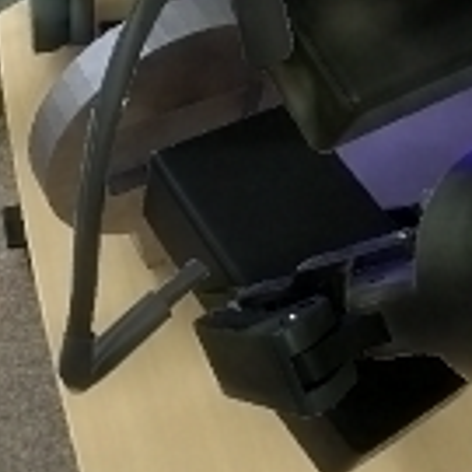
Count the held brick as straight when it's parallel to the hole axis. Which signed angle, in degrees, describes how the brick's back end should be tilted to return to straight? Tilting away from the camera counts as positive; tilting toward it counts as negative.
-3°
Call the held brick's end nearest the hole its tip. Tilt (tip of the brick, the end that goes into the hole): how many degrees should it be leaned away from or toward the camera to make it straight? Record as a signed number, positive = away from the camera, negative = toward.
3°
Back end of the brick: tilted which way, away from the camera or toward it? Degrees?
Away from the camera, 3°
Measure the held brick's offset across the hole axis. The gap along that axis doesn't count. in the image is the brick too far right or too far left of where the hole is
too far right
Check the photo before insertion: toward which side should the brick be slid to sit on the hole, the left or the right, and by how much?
The left, 7.4 mm
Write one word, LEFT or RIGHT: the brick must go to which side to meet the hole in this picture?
LEFT
